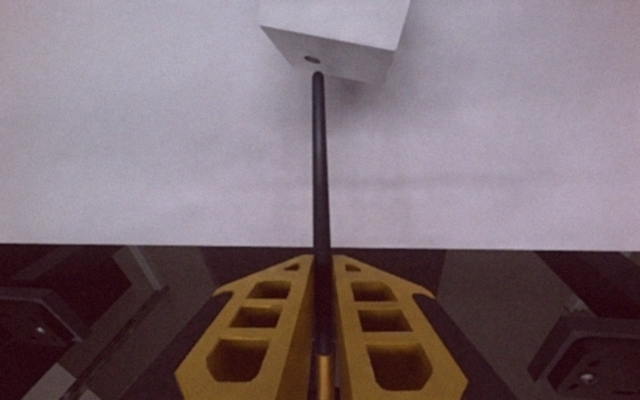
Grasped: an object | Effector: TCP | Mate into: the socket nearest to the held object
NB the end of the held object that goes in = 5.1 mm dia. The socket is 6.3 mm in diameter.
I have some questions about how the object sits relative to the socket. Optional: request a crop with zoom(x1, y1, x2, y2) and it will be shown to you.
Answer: zoom(260, 10, 380, 130)
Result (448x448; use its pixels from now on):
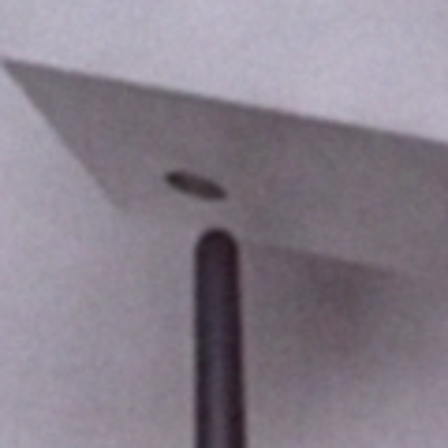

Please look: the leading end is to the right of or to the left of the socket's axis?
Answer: right

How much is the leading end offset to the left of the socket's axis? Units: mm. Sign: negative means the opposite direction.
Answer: -2.8

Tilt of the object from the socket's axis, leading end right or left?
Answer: left

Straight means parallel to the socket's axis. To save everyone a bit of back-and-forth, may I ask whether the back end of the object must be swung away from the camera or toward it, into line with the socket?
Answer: Away

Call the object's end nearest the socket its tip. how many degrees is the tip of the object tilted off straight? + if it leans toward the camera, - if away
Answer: -8°

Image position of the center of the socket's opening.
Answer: (195, 186)

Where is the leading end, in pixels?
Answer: (215, 230)

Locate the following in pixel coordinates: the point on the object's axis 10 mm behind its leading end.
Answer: (218, 338)

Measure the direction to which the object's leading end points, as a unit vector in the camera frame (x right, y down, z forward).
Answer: [-0.03, -0.99, -0.11]

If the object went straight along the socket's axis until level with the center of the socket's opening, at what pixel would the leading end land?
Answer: (223, 195)
